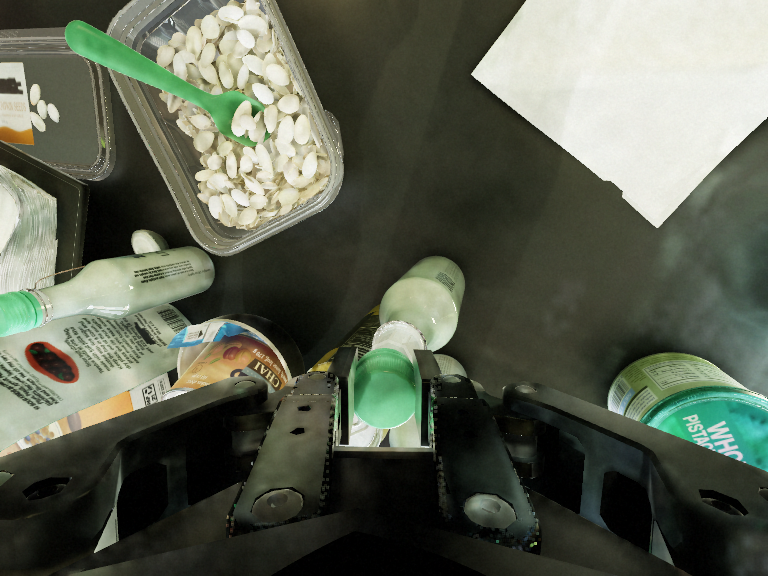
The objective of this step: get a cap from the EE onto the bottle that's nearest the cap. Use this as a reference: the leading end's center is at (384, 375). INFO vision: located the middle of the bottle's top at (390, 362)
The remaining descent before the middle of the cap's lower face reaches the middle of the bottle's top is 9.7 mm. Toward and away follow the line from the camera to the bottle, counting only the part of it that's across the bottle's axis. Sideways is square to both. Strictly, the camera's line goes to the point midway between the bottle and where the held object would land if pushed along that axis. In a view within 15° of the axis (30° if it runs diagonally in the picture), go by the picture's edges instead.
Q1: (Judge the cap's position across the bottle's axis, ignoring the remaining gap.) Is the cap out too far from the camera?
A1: Yes

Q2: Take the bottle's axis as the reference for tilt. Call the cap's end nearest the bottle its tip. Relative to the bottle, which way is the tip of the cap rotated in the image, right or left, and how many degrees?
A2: Left, 13 degrees

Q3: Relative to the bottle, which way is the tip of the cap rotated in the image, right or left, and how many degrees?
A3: Left, 13 degrees
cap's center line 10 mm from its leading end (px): (384, 388)
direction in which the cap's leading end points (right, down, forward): [0.01, -0.26, 0.97]
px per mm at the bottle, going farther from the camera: 2.1
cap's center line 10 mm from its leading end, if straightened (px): (378, 387)
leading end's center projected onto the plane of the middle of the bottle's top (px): (390, 365)
